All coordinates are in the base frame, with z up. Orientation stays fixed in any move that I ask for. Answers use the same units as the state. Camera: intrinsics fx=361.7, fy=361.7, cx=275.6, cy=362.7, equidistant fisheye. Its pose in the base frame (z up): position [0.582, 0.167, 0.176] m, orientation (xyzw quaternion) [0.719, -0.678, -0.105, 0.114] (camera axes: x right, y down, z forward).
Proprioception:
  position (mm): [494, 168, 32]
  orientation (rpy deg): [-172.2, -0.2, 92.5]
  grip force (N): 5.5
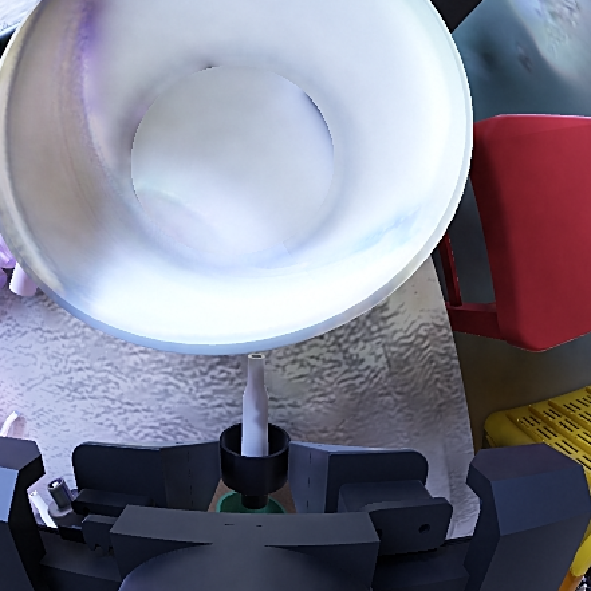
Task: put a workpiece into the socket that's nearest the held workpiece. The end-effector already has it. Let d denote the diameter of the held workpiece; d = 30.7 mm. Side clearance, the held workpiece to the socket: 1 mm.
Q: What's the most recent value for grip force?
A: 5.5 N
